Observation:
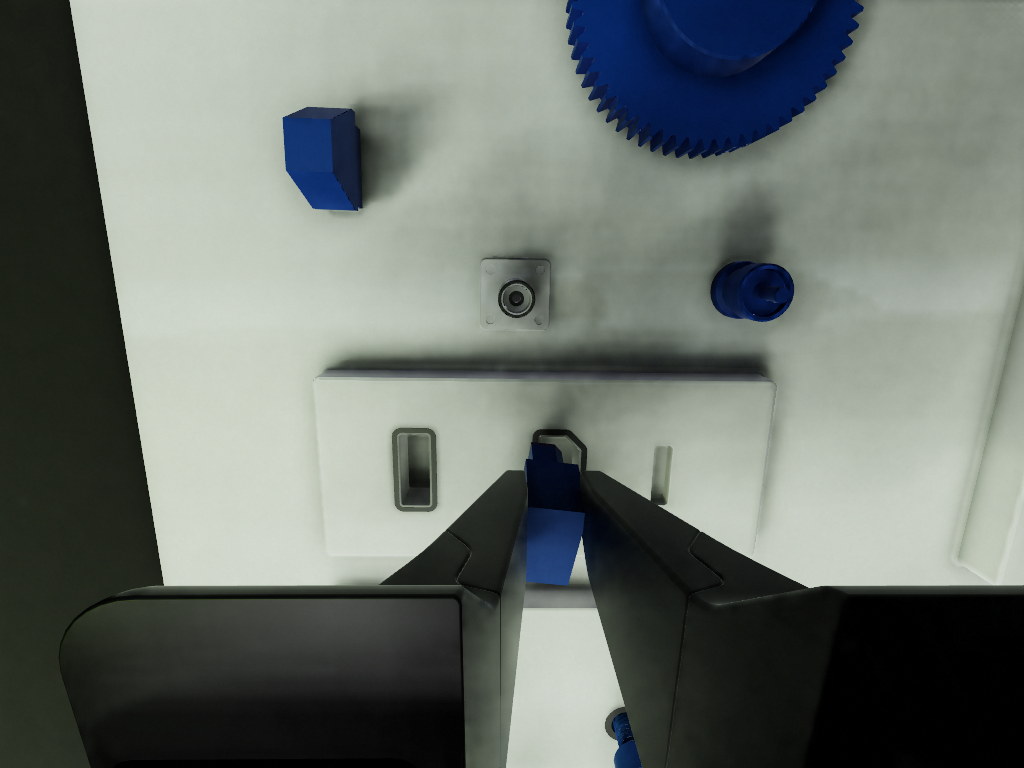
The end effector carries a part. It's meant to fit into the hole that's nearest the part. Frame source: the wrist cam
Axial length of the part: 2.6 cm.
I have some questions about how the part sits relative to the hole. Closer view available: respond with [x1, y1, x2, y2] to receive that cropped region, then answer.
[460, 390, 640, 570]
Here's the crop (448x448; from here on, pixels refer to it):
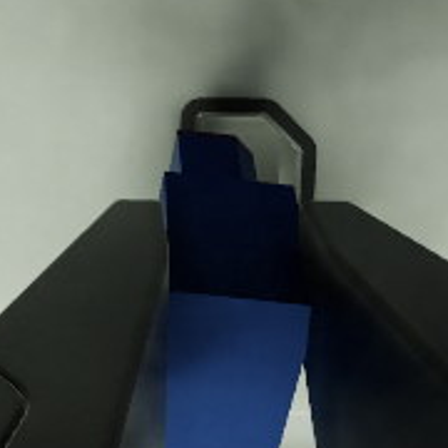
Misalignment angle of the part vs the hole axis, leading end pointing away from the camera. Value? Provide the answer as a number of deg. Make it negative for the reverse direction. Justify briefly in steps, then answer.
If it were straight, the part would be seen about 23° from end-on
It's seen about 38° from end-on
Its back end leans 38 - 23 = 15° away from the camera, so its leading end points toward the camera
Final answer: -15
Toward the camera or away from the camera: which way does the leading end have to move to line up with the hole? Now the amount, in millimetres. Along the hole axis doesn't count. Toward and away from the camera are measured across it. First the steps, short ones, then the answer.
Leading end at (202, 199), hole at (243, 199)
Gap along the axis ≈ 2.6 mm
Pushed straight in, it lands at (201, 190)
Its miss has a component of 18.7 px toward the camera
Scale that way ≈ 8.96 px/mm
Offset = 18.7 / 8.96 = 2.1 mm
Final answer: away, 2.1 mm
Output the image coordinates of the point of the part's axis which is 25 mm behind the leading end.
(221, 383)
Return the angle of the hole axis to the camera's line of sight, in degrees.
24°
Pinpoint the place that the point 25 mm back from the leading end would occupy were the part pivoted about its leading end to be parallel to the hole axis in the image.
(225, 319)
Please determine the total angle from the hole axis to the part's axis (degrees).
15°
